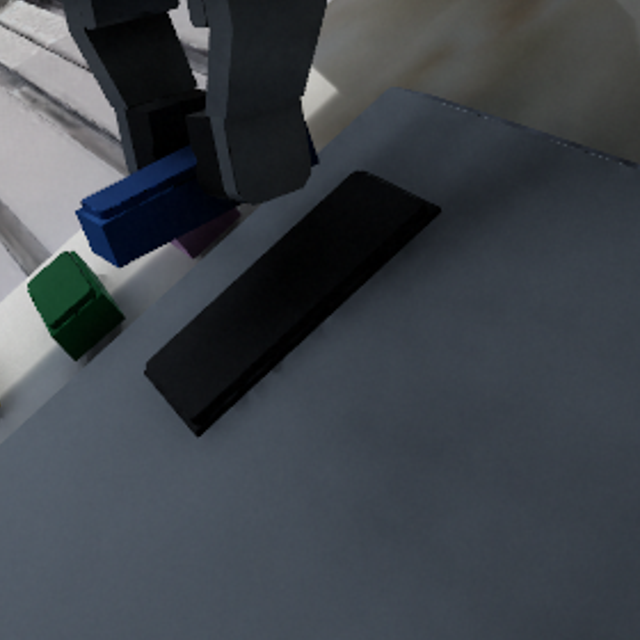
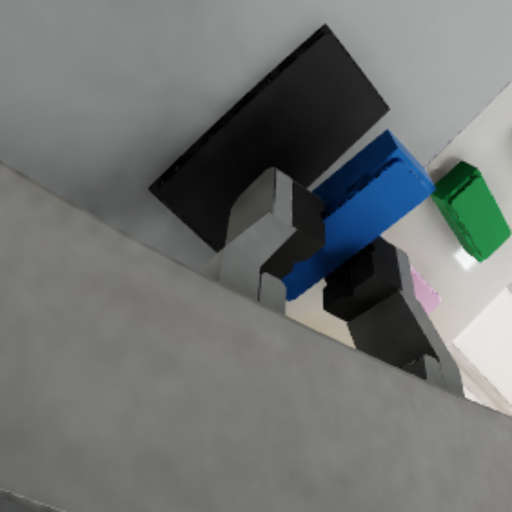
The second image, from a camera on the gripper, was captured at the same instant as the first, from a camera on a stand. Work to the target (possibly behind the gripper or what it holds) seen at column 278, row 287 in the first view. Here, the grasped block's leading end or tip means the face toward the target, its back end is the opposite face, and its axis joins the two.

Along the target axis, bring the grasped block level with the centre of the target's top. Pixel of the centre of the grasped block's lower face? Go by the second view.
[310, 188]
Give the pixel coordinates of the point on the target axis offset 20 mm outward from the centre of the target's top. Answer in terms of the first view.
[221, 217]
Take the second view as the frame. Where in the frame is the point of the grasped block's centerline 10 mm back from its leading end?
[339, 232]
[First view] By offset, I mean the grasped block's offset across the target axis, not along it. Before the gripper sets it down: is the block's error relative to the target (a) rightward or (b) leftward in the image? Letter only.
b
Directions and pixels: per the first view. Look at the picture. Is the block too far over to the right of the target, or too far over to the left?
left
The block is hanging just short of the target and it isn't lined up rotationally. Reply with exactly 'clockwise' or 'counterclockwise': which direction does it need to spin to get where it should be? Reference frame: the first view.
clockwise
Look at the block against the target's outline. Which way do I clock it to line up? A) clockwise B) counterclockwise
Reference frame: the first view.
A
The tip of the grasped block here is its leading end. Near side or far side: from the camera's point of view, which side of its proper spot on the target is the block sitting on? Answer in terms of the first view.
Far side
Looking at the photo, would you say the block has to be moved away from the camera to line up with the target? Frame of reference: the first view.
No
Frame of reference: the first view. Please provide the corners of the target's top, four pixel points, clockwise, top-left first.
[141, 364], [356, 166], [428, 201], [190, 422]
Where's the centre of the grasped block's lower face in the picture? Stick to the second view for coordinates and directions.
[333, 209]
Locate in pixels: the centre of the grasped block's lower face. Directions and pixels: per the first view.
[205, 207]
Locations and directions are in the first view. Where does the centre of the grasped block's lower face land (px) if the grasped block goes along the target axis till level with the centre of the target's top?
[251, 262]
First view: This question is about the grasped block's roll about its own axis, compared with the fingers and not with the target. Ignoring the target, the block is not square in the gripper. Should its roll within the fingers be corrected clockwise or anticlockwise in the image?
Anticlockwise
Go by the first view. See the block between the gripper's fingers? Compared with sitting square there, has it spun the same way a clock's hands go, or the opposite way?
It has spun the same way as a clock's hands, by 8°.
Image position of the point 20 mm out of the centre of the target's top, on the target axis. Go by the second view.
[302, 169]
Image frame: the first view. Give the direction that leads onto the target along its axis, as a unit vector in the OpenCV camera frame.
[0.58, 0.67, 0.46]
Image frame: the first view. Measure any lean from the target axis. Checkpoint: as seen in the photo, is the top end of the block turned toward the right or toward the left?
right
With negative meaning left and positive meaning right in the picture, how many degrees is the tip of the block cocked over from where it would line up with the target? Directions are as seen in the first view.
-18°
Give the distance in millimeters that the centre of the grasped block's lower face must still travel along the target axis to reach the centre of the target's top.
16.6 mm
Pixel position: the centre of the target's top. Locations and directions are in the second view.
[277, 148]
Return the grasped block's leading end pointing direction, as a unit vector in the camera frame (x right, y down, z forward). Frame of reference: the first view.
[0.34, 0.86, 0.38]
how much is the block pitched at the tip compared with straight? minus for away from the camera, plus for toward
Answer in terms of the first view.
+5°
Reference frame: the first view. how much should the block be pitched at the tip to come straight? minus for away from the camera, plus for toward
-5°
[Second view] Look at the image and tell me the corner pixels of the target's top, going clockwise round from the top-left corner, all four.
[153, 191], [328, 28], [390, 110], [230, 262]
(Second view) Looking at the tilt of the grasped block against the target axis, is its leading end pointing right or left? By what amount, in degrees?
12° right
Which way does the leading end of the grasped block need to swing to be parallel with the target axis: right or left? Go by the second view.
left
